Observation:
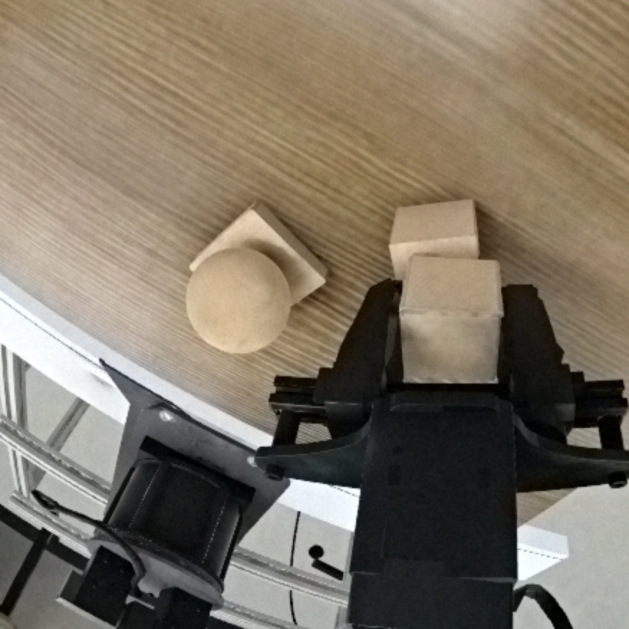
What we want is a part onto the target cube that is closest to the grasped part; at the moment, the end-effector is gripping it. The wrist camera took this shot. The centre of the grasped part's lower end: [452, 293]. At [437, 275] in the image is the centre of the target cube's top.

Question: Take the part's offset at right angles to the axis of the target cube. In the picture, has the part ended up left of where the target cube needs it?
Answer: No
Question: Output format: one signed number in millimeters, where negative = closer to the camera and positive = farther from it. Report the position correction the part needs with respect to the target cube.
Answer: -6.2
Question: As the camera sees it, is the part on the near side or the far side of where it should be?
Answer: the far side
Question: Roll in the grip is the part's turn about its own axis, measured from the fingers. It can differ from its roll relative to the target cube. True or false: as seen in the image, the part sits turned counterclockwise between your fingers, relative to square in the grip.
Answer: False
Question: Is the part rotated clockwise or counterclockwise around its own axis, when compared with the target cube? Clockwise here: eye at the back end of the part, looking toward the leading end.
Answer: clockwise
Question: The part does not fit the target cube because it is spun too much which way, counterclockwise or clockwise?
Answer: clockwise
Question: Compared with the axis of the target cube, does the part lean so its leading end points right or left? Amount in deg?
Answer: right, 1°
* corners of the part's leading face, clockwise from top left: [408, 254], [501, 259], [491, 329], [407, 324]
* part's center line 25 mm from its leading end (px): [450, 341]
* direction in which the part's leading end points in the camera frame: [0.09, -0.48, 0.87]
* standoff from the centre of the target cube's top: 2.1 mm
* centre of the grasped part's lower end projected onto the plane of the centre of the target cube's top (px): [452, 290]
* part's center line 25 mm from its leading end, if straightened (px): [451, 339]
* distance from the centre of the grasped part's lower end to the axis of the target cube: 8.2 mm
